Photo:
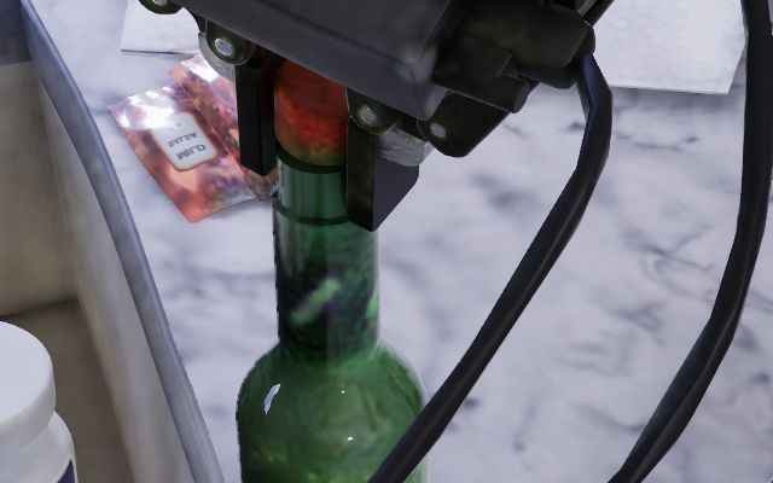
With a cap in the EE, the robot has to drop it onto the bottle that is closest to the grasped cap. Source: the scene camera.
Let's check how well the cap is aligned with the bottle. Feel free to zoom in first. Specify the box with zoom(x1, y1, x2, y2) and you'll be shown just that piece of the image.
zoom(240, 20, 460, 240)
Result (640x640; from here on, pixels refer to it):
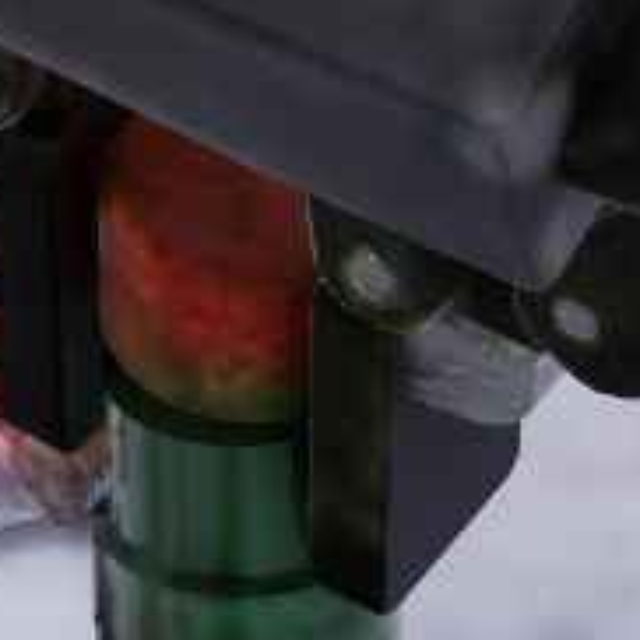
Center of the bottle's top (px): (240, 363)
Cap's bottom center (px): (260, 307)
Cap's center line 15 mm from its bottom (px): (260, 176)
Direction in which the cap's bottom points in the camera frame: [-0.01, 0.66, 0.75]
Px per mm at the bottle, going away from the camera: 7.2
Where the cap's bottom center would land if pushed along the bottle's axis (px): (261, 348)
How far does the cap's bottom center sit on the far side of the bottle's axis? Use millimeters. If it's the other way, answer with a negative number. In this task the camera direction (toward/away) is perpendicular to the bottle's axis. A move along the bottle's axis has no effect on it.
2.0
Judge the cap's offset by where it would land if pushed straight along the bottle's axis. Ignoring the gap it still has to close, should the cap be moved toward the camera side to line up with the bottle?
Yes
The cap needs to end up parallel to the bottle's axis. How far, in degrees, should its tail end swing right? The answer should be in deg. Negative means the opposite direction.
-1
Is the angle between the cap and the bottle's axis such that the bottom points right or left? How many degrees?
Left, 1 deg
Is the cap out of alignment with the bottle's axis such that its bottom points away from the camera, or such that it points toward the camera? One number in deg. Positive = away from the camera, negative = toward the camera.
12
